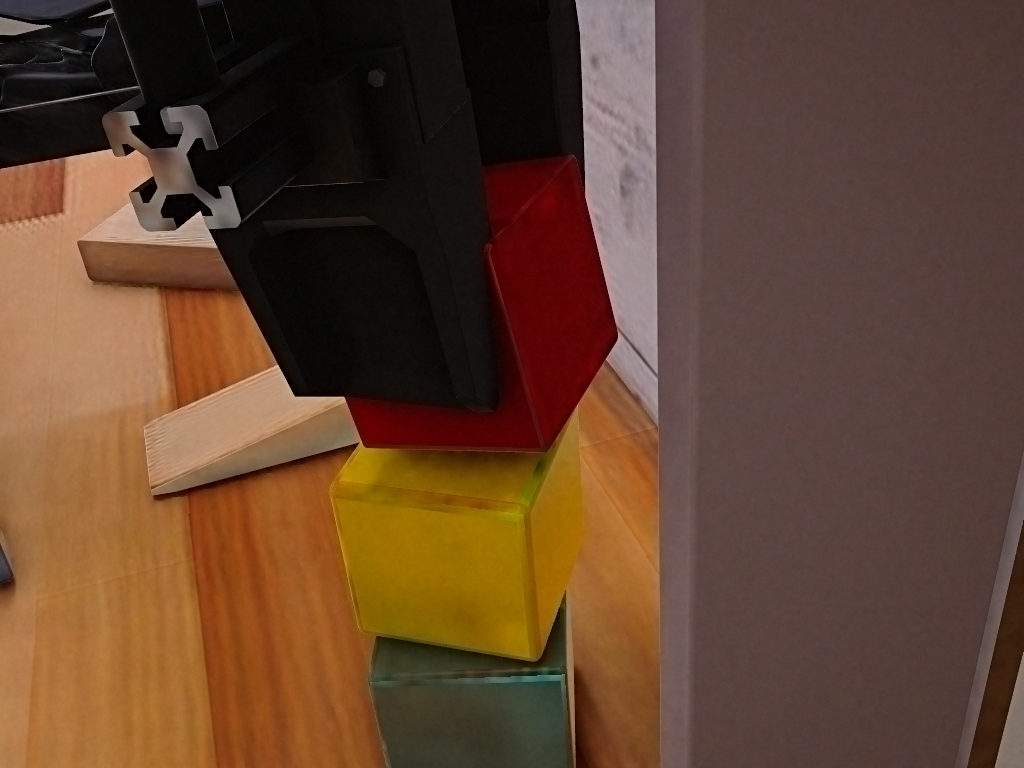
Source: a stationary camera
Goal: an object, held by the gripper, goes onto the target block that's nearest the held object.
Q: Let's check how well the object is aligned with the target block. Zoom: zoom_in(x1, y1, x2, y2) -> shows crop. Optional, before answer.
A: zoom_in(170, 158, 780, 768)
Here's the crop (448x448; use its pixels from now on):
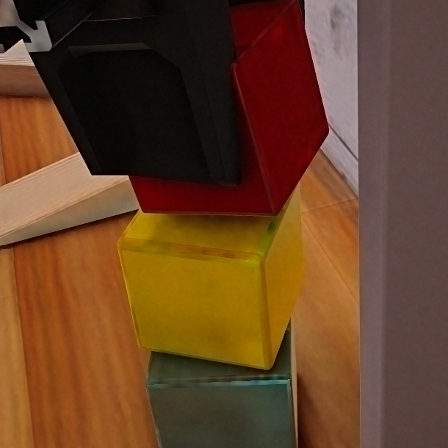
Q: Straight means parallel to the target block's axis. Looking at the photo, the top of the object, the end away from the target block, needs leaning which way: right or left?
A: right
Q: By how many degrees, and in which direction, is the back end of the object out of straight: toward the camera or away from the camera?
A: 4°, away from the camera
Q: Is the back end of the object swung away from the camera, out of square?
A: Yes
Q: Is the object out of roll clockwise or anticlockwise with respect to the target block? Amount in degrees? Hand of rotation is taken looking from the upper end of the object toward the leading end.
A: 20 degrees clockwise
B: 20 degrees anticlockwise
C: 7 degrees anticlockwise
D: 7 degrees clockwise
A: D
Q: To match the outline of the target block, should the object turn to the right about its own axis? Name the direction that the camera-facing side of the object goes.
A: yes
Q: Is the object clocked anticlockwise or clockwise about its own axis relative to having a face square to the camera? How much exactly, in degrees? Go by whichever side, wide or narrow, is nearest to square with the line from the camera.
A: clockwise, 33 degrees
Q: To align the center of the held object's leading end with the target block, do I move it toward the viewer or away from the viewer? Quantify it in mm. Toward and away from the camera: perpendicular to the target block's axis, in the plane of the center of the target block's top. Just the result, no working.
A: toward, 0.5 mm
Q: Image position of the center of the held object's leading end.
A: (239, 172)
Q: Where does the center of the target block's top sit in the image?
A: (211, 205)
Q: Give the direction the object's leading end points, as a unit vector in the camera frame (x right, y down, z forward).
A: [0.26, 0.84, 0.47]
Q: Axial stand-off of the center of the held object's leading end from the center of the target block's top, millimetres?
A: 6.4 mm
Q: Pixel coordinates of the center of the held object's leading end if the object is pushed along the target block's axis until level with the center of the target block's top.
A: (242, 199)
